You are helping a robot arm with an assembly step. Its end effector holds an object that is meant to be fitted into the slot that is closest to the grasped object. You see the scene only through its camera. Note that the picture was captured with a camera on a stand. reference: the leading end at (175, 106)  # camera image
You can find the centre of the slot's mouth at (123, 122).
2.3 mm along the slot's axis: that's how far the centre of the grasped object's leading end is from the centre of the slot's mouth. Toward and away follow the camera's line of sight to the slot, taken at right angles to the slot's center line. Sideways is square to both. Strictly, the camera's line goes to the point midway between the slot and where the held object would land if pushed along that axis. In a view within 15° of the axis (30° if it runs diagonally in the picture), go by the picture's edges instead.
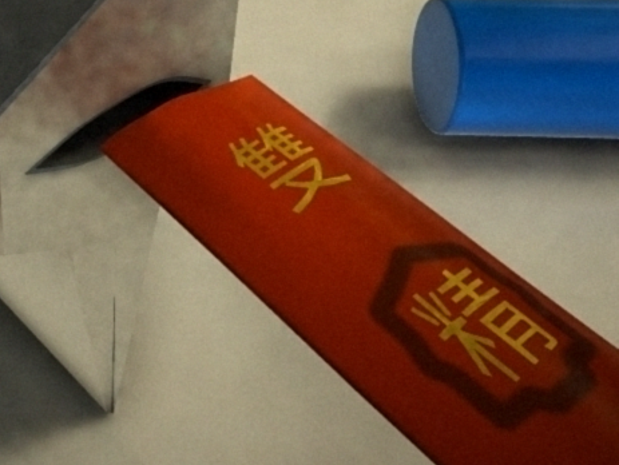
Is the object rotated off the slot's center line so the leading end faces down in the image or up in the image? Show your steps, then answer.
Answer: Leading end at (175, 106)
50 mm back along its center line: (529, 402)
If it were straight, that would be at (548, 370)
The difference has a component of 37.0 px down in the image
At about 10.18 px/mm, that's 37.0 / 10.18 = 3.6 mm
Its back end leans asin(3.6 / 50) = 4° that way, so its leading end points up in the image
Answer: up

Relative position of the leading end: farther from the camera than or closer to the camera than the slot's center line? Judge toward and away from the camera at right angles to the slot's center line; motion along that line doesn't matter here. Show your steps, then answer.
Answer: Leading end at (175, 106), slot at (123, 122)
Gap along the axis ≈ 2.3 mm
Pushed straight in, it lands at (162, 97)
Its miss has a component of 16.6 px farther from the camera
Scale that way ≈ 4.13 px/mm
Offset = 16.6 / 4.13 = 4.0 mm
Answer: farther

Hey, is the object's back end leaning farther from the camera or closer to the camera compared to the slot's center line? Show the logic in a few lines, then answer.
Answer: If it were straight, the object would be seen about 59° from end-on
It's seen about 63° from end-on
Its back end leans 63 - 59 = 4° farther from the camera, so its leading end points closer to the camera
Answer: farther

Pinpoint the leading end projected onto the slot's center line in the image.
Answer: (136, 131)

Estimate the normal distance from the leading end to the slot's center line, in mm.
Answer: 7.0 mm
